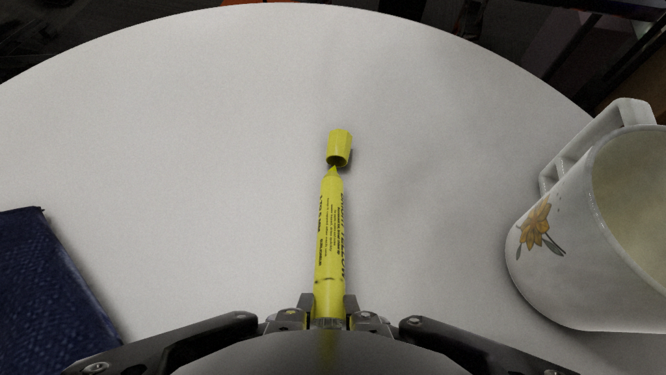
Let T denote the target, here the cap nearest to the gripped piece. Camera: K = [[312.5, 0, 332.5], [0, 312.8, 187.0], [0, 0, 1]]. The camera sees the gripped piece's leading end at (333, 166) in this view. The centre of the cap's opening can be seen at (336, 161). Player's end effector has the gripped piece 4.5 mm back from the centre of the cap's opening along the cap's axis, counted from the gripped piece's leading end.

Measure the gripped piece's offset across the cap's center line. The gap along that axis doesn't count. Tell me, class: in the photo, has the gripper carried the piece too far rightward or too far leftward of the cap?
It has carried it too far leftward.

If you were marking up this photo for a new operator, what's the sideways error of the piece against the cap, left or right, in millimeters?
Left, 2 mm

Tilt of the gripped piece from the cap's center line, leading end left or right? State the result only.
Left

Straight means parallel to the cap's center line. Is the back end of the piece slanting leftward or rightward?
It slants rightward.

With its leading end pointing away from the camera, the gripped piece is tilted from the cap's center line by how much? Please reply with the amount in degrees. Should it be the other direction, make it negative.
11

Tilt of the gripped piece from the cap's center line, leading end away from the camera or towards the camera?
Away

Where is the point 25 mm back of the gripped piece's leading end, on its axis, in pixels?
(332, 193)

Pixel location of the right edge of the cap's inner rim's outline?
(346, 162)

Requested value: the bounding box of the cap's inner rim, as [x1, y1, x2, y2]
[326, 155, 346, 166]

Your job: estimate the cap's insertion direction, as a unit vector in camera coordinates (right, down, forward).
[0.13, -0.87, 0.47]

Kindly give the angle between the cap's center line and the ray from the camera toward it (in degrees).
57

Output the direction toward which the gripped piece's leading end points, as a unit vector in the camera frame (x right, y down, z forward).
[0.02, -0.77, 0.64]

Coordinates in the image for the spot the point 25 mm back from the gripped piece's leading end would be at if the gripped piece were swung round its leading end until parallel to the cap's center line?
(328, 196)

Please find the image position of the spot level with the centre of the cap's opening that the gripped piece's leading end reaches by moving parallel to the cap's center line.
(333, 161)
